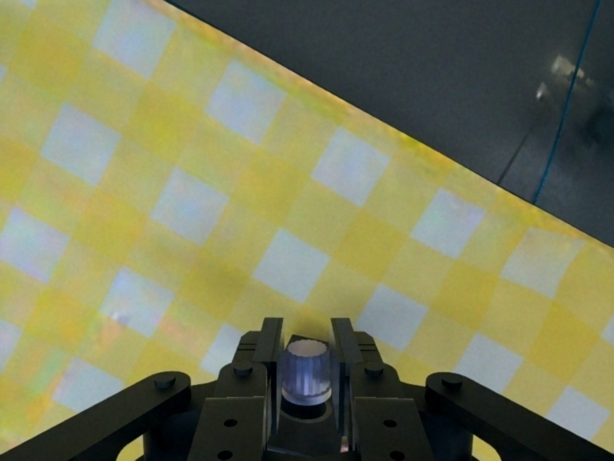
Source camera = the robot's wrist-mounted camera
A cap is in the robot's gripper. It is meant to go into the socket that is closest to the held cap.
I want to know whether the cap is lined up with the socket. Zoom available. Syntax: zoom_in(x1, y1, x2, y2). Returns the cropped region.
zoom_in(240, 330, 370, 460)
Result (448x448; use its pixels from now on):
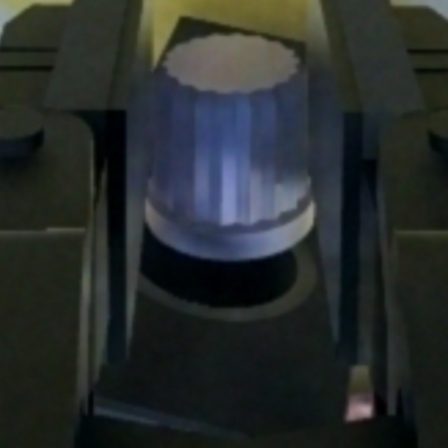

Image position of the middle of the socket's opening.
(213, 255)

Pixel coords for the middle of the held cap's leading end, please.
(229, 212)

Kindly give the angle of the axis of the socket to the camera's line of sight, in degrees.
58.7 degrees

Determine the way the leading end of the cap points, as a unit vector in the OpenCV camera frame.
[-0.01, 0.98, 0.18]

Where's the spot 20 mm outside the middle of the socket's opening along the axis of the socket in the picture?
(244, 78)

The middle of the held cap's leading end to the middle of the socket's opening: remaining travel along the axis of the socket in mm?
6.7 mm

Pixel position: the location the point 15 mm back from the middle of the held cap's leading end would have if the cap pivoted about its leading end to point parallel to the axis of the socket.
(254, 76)

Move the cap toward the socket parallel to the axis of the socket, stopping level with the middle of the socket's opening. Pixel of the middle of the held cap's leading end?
(219, 272)

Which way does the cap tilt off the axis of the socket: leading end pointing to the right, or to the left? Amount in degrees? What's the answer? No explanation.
Right, 8.9 degrees

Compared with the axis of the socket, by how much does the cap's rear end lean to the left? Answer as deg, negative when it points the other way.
+8.9

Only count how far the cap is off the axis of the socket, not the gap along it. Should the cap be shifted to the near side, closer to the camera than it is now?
No

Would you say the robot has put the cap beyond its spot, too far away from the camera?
No
